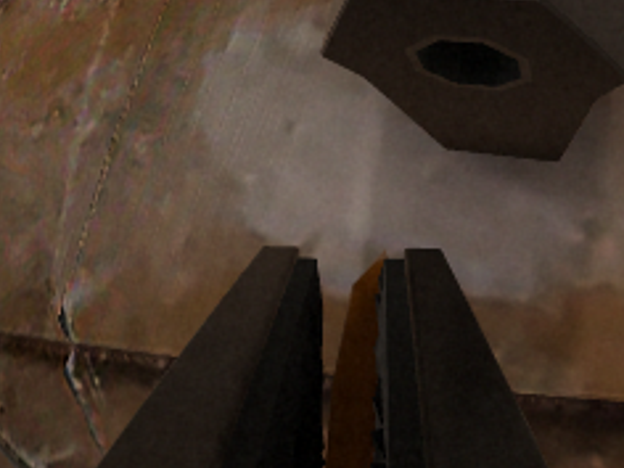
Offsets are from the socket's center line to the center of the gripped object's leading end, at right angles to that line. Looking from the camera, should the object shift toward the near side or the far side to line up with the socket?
Near side

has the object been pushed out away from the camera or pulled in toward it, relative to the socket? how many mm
pushed out away from the camera, 8 mm

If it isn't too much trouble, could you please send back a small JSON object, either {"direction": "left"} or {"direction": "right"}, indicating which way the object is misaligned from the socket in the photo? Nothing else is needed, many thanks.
{"direction": "left"}

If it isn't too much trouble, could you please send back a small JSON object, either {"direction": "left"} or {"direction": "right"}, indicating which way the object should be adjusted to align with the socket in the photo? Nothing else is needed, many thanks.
{"direction": "right"}

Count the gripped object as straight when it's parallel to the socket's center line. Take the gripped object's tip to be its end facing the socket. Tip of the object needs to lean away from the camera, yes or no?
No

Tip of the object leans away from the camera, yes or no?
Yes

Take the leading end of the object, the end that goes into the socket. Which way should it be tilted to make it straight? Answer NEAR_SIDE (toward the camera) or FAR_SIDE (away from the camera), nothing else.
NEAR_SIDE
